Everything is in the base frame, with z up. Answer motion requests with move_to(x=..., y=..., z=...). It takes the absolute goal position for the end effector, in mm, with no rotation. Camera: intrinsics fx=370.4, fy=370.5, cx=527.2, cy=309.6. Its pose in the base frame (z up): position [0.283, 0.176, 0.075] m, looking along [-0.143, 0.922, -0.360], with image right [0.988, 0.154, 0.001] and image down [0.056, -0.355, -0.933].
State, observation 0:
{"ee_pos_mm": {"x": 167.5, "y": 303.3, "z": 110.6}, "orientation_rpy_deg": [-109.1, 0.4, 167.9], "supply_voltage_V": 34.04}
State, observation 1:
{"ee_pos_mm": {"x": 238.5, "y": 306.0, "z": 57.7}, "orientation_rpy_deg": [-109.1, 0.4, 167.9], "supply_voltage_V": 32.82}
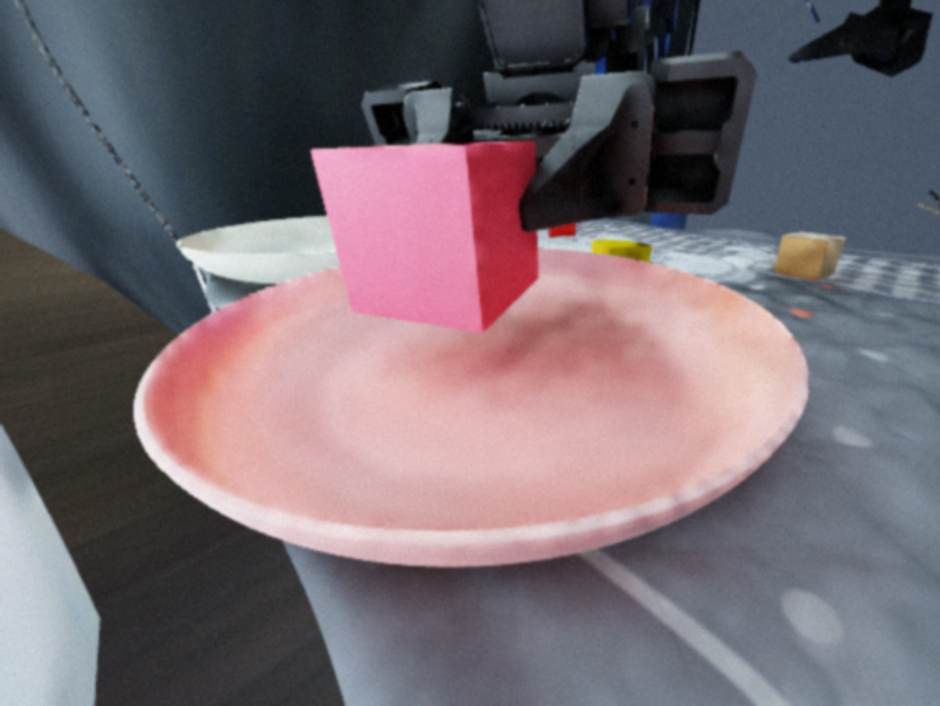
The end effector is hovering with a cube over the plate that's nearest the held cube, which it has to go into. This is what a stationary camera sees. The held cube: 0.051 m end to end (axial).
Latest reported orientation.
[-109.1, 0.4, 167.9]

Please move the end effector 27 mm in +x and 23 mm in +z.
move_to(x=265.5, y=306.0, z=80.7)

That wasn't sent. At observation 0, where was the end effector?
{"x": 167.5, "y": 303.3, "z": 110.6}

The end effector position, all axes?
{"x": 238.5, "y": 306.0, "z": 57.7}
